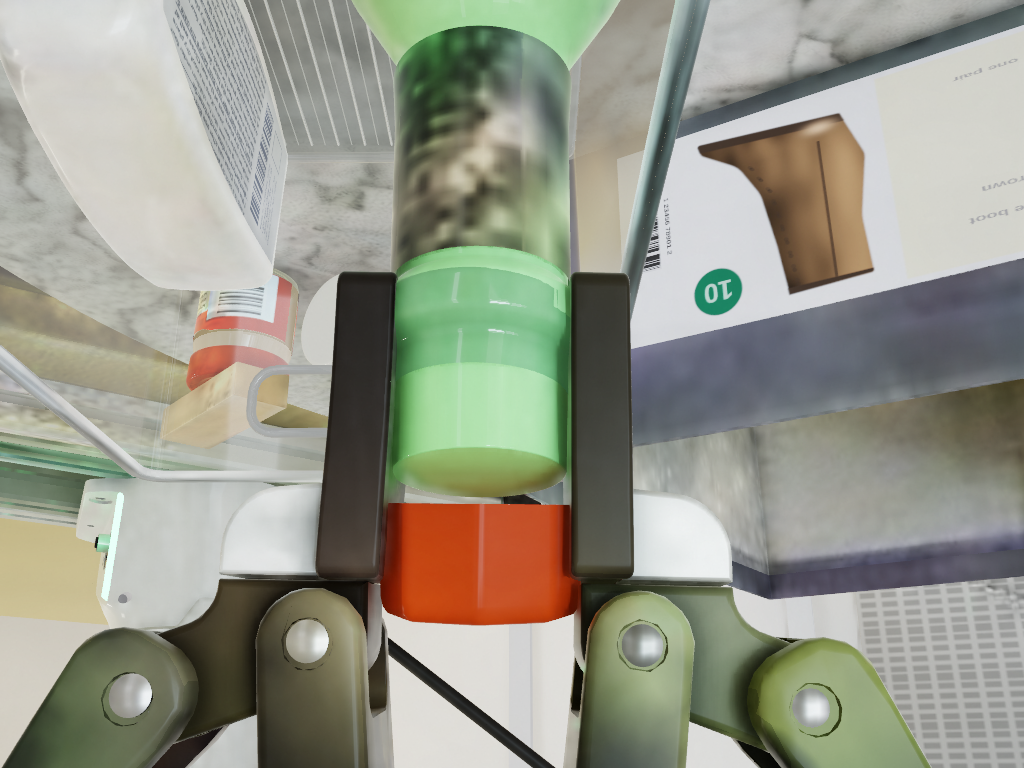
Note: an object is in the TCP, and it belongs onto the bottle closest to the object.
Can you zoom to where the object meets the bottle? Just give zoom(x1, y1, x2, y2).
zoom(280, 388, 660, 768)
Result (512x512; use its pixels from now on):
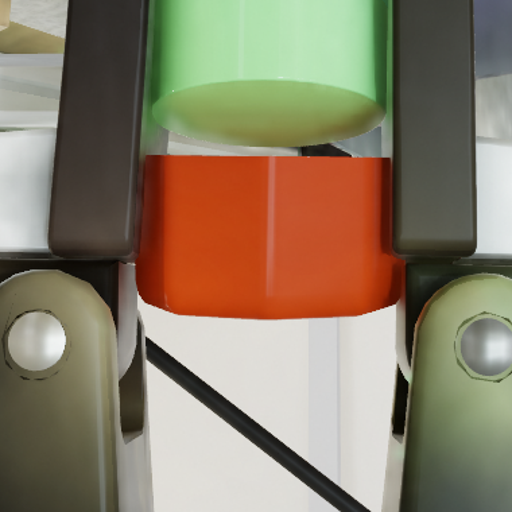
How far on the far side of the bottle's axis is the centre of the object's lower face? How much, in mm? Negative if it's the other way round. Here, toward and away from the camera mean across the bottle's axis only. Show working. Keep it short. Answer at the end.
Leading end at (271, 155), bottle at (268, 116)
Gap along the axis ≈ 3.6 mm
Pushed straight on, it lands at (272, 117)
Its miss has a component of 0.5 px further from the camera
Scale that way ≈ 3.13 px/mm
Offset = 0.5 / 3.13 = 0.2 mm
Final answer: 0.2
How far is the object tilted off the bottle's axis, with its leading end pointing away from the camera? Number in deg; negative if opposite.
-15
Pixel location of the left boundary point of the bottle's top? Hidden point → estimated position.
(148, 115)
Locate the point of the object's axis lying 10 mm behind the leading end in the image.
(270, 266)
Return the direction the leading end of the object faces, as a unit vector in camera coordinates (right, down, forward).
[0.01, -0.99, 0.12]
